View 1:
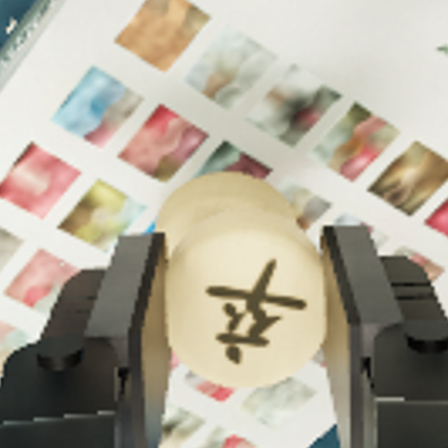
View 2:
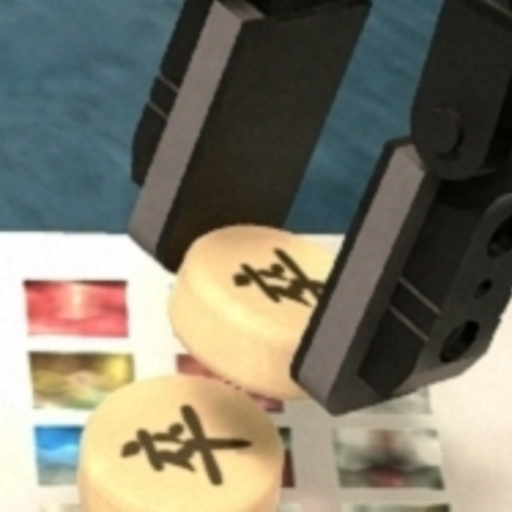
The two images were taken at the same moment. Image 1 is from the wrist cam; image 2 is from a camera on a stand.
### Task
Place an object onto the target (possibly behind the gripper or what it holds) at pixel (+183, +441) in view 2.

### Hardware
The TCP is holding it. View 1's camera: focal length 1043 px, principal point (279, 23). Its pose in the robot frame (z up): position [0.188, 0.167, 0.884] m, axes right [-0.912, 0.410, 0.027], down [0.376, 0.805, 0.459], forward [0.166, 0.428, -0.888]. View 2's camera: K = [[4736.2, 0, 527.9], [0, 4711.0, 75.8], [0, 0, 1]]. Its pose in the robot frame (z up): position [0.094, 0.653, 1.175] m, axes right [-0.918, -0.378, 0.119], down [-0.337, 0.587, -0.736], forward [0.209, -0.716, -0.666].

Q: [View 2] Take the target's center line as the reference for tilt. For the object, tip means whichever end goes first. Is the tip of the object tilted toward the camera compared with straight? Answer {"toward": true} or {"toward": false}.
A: {"toward": true}
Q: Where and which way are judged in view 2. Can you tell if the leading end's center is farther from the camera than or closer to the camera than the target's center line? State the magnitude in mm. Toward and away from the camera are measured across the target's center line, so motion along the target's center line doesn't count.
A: Farther, 3.2 mm
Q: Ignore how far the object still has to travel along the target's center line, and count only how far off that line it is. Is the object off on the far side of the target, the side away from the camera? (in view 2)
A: Yes
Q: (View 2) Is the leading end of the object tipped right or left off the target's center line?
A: Left
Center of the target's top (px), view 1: (225, 261)
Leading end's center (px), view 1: (245, 285)
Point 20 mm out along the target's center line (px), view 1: (223, 346)
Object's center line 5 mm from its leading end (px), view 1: (245, 297)
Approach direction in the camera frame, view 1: [-0.03, -0.46, 0.89]
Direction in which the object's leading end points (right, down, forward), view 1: [-0.04, -0.13, 0.99]
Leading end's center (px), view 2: (261, 344)
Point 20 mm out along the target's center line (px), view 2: (194, 329)
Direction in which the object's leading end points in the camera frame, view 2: [-0.36, 0.82, 0.44]
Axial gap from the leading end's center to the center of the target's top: 15.3 mm
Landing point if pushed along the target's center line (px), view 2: (251, 429)
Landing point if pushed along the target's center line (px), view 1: (245, 223)
